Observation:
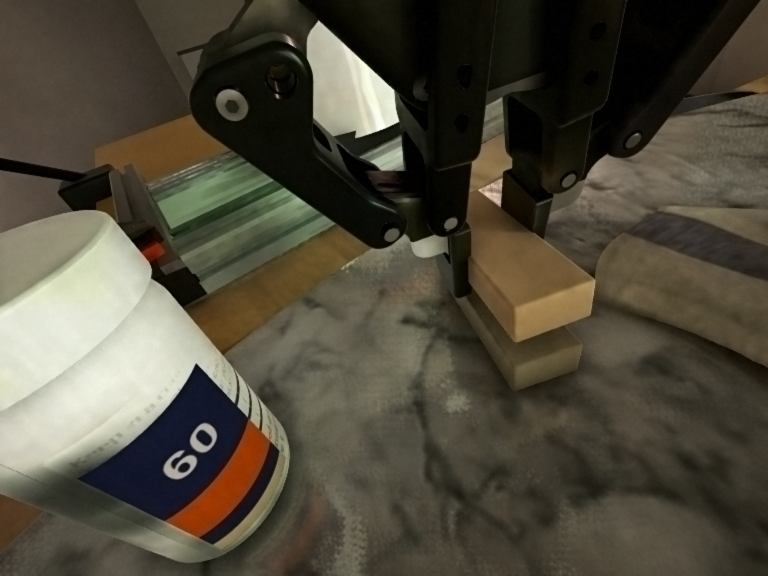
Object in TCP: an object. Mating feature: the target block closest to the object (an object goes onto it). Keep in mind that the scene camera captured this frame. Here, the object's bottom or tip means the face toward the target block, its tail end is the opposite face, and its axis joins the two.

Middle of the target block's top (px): (495, 288)
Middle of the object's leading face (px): (494, 266)
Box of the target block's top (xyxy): [435, 235, 585, 369]
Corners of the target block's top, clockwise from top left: (435, 251), (483, 235), (585, 344), (513, 369)
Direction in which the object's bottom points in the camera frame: [0.26, 0.75, 0.61]
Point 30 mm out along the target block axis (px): (494, 226)
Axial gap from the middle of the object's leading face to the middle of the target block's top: 12.2 mm
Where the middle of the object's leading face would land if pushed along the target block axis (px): (494, 289)
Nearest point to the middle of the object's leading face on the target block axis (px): (494, 265)
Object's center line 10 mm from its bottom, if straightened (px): (493, 245)
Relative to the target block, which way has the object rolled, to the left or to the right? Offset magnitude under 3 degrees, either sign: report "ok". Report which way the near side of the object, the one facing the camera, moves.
ok
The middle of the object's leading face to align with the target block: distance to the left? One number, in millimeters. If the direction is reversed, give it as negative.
-0.3
